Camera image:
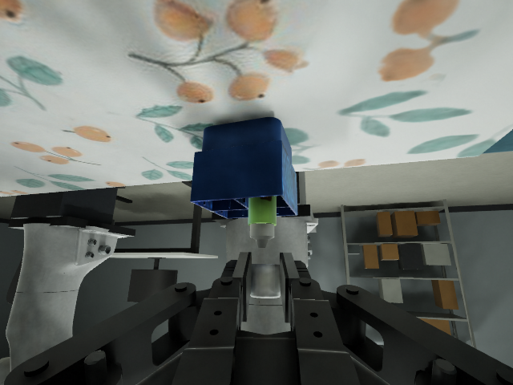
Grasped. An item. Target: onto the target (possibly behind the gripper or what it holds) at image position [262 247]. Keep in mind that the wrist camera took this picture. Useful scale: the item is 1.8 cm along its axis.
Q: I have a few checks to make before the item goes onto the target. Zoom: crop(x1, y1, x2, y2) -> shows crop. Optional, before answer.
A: crop(210, 240, 310, 340)
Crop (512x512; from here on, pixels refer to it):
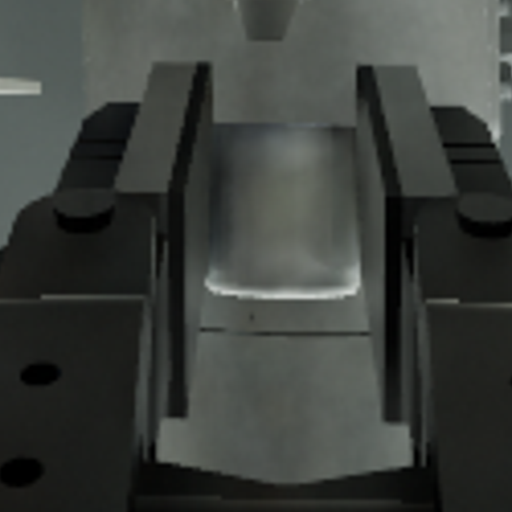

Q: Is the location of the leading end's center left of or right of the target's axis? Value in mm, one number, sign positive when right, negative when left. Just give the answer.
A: +2.1

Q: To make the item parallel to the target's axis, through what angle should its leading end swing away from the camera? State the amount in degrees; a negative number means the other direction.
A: -1

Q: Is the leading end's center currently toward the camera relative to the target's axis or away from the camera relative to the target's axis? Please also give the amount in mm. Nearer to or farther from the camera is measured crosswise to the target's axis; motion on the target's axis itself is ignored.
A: Can't tell exactly from this view: somewhere between 10.0 mm toward and 18.0 mm away. A closer look or another angle would help.

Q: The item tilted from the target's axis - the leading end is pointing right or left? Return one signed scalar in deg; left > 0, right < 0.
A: 0

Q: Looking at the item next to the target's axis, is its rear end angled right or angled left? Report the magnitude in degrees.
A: 0°
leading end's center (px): (283, 126)
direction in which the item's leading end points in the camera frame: [0.01, -0.95, 0.30]
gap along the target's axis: 9.9 mm
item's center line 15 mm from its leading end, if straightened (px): (282, 260)
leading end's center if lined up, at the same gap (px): (265, 125)
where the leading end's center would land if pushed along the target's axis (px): (283, 41)
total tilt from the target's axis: 1°
